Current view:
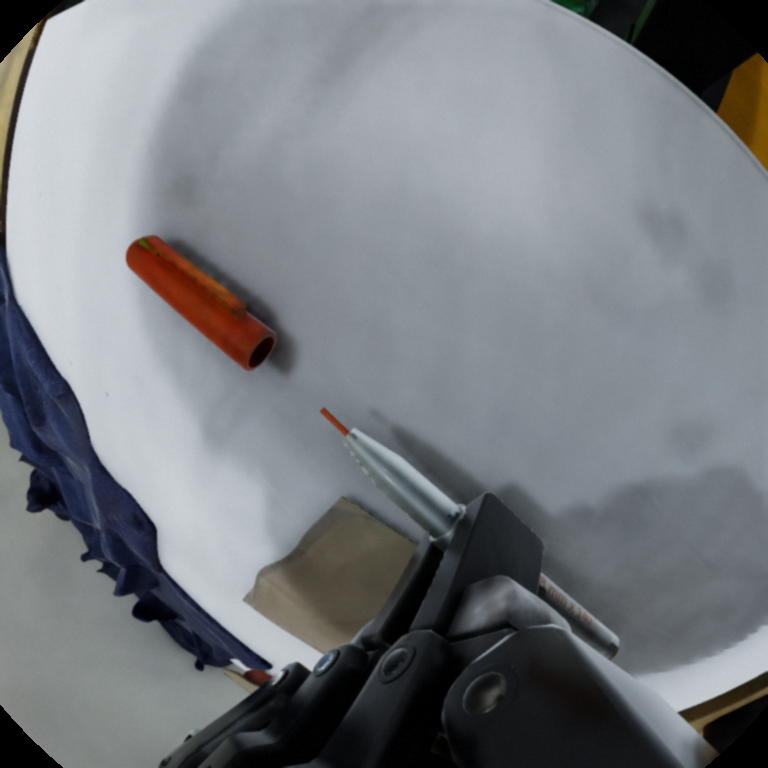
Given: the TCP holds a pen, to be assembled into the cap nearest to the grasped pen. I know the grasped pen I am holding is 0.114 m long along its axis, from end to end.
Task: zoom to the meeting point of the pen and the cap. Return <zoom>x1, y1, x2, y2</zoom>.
<zoom>170, 290, 510, 630</zoom>
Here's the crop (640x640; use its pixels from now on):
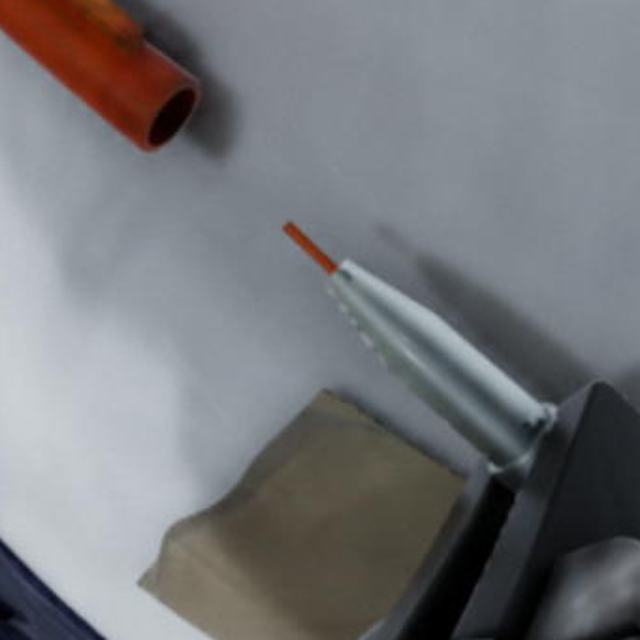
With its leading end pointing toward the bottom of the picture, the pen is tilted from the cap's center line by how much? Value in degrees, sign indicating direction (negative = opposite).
-7
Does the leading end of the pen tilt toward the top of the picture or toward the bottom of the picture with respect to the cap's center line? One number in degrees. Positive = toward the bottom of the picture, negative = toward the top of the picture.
-7
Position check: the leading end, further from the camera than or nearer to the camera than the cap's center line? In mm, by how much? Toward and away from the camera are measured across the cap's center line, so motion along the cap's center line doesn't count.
nearer, 7.2 mm
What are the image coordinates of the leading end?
x=285, y=225
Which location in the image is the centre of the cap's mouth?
x=172, y=117
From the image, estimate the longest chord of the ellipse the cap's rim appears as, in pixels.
70 px
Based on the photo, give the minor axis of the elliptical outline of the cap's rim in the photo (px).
26 px
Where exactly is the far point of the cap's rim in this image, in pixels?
x=181, y=125
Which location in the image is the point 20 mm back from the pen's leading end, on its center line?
x=410, y=341
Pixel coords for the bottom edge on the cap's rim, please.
x=150, y=145
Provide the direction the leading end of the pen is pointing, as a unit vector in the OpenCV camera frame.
[-0.73, -0.67, 0.07]
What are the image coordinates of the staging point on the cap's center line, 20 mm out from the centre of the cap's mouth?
x=286, y=204
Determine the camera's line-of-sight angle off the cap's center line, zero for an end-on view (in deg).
68°
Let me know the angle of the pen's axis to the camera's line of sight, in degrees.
81°
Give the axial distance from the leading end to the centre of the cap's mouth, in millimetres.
22.7 mm
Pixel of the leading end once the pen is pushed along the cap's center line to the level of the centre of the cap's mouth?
x=145, y=116
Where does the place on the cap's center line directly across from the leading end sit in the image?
x=302, y=216
